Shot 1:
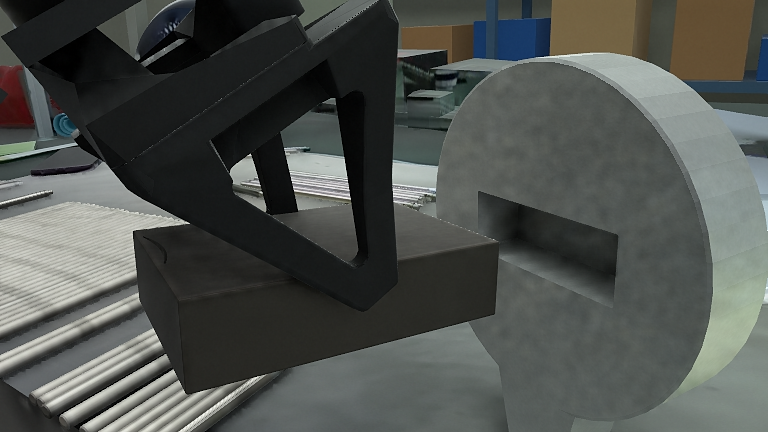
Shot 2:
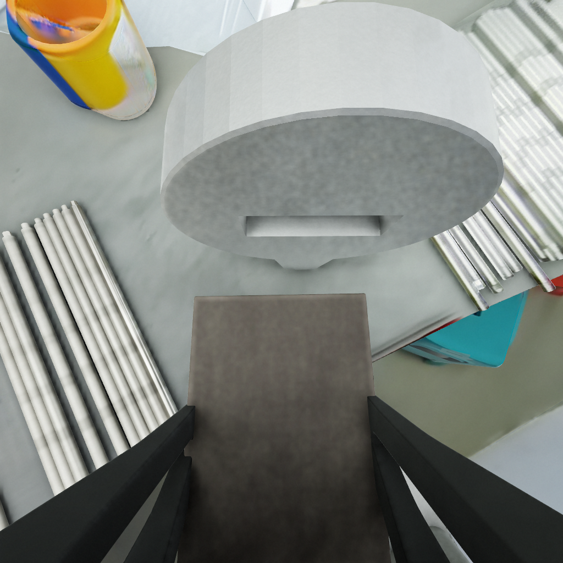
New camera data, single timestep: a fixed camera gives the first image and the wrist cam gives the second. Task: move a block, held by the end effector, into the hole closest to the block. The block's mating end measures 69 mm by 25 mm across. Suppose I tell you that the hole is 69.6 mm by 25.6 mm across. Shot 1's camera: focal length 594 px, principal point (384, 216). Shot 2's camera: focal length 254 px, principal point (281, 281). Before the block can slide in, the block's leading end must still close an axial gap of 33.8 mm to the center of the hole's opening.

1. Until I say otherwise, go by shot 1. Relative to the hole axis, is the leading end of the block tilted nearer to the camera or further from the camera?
further

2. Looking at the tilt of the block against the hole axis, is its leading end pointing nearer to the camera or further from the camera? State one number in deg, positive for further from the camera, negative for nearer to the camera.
2

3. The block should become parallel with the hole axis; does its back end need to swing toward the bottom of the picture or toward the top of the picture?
down

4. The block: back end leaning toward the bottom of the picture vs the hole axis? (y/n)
no

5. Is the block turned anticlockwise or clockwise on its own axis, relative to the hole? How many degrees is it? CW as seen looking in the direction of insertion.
anticlockwise, 1°

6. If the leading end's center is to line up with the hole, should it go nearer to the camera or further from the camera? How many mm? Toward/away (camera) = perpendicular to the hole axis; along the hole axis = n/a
nearer, 16 mm

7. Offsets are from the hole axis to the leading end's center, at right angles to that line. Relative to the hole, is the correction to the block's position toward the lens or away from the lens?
Toward the lens

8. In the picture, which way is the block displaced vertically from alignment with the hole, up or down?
Up

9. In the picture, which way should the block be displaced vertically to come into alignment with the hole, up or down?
Down
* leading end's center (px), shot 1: (435, 250)
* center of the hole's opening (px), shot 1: (537, 242)
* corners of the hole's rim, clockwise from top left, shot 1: (478, 190), (618, 234), (613, 308), (478, 248)
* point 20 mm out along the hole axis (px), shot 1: (495, 254)
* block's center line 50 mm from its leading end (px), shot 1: (309, 272)
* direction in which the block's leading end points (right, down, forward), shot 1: [0.86, -0.12, 0.49]
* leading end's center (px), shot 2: (280, 299)
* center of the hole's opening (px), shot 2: (316, 227)
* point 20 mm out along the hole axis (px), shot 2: (318, 268)
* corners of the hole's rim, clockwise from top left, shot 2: (237, 216), (404, 215), (380, 235), (245, 236)
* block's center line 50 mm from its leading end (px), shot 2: (282, 422)
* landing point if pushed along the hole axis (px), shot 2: (279, 227)
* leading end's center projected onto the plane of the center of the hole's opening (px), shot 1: (506, 231)

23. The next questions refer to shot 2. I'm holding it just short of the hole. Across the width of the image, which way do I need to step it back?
To the right.

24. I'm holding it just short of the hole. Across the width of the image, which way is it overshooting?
To the left.
